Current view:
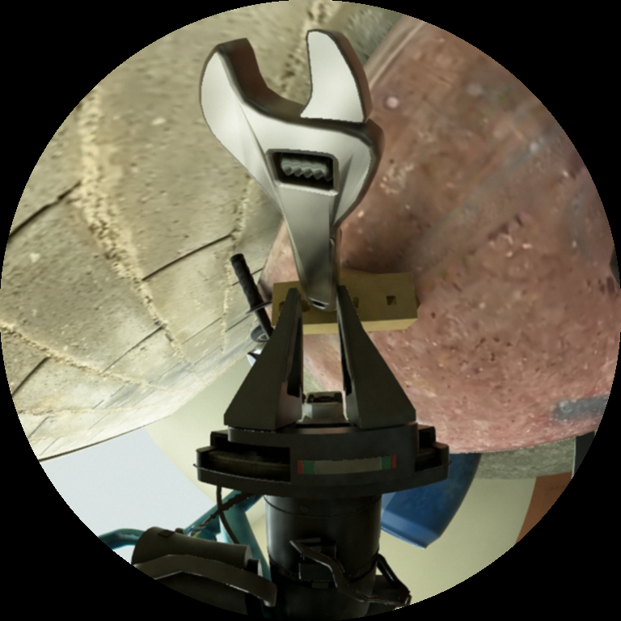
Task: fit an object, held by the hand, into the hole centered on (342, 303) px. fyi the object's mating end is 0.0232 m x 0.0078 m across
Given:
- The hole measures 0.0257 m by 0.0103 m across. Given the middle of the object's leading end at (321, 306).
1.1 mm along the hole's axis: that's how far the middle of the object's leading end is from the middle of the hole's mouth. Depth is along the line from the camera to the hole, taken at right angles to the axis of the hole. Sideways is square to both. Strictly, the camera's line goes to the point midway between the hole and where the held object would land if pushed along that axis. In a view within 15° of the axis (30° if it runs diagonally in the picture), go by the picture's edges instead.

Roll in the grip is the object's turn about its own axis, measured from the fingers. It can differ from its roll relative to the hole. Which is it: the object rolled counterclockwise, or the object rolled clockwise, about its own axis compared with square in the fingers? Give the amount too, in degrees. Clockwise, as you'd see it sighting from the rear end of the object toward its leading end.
clockwise, 23°
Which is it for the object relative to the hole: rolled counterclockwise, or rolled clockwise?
clockwise
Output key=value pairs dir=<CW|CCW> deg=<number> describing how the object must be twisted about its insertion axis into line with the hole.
dir=CCW deg=21
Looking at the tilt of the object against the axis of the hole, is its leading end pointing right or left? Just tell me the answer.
left
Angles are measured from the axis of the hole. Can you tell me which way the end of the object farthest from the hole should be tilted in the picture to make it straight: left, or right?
Left
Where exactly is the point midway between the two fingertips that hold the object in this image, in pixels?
(317, 291)
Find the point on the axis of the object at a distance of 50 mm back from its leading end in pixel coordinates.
(319, 278)
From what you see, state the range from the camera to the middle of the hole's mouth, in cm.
16.2 cm
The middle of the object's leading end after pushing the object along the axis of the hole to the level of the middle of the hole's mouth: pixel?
(322, 306)
